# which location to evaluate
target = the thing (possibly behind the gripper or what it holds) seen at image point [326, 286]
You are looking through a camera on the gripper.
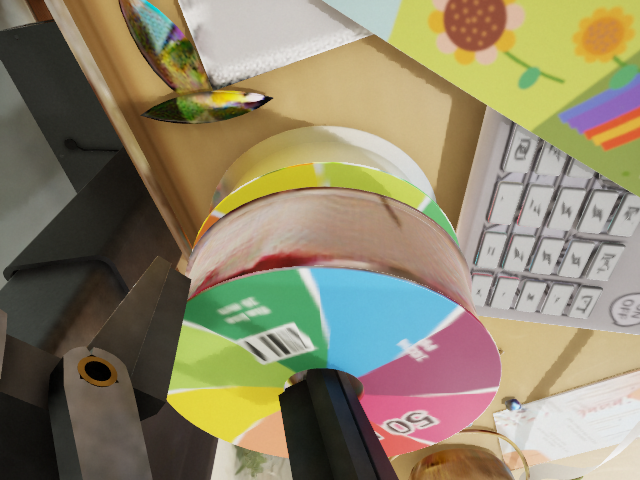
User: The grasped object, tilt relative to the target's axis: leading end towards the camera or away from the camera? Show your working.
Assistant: If it were straight, the grasped object would be seen about 45° from end-on
It's seen about 49° from end-on
Its tail end leans 49 - 45 = 4° away from the camera, so its leading end points towards the camera
So: towards

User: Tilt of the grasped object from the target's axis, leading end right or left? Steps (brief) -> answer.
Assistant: Leading end at x=326, y=304
20 mm back along its center line: x=325, y=344
If it were straight, that would be at x=328, y=341
The difference has a component of 3.1 px left
At about 2.58 px/mm, that's 3.1 / 2.58 = 1.2 mm
Its tail end leans asin(1.2 / 20) = 3° that way, so its leading end points right
So: right

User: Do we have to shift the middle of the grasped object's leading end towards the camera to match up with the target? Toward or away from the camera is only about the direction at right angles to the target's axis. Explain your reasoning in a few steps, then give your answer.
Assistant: Leading end at x=326, y=304, target at x=326, y=286
Gap along the axis ≈ 22.9 mm
Pushed straight on, it lands at x=325, y=270
Its miss has a component of 15.9 px towards the camera
Scale that way ≈ 1.58 px/mm
Offset = 15.9 / 1.58 = 10.1 mm
So: no
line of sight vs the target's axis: 42°
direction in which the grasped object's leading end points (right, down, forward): [0.04, -0.64, 0.77]
